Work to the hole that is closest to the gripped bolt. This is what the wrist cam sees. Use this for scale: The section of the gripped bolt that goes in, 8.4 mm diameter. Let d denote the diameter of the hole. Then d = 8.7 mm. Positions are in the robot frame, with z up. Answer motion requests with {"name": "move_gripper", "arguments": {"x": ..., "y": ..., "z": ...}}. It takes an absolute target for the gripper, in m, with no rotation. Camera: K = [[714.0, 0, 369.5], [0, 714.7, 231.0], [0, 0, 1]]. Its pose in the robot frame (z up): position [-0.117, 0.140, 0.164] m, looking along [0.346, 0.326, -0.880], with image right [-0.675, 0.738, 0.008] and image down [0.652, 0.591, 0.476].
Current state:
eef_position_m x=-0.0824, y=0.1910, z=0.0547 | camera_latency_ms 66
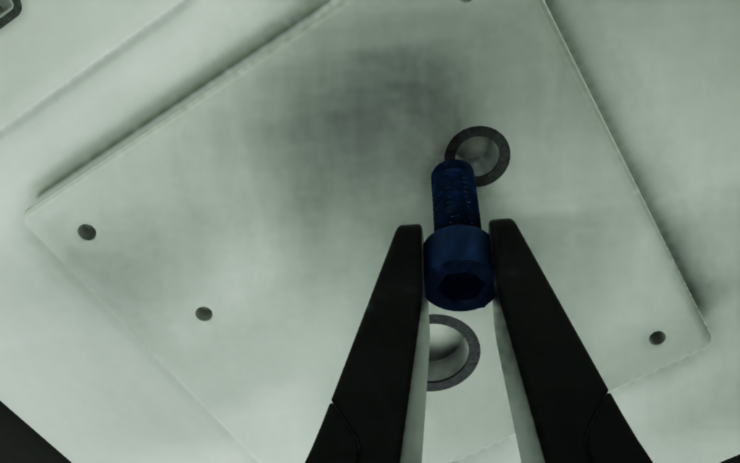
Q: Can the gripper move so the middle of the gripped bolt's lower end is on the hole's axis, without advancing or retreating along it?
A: {"name": "move_gripper", "arguments": {"x": -0.0869, "y": 0.1944, "z": 0.0547}}
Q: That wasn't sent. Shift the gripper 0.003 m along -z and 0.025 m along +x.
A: {"name": "move_gripper", "arguments": {"x": -0.0574, "y": 0.1910, "z": 0.0517}}
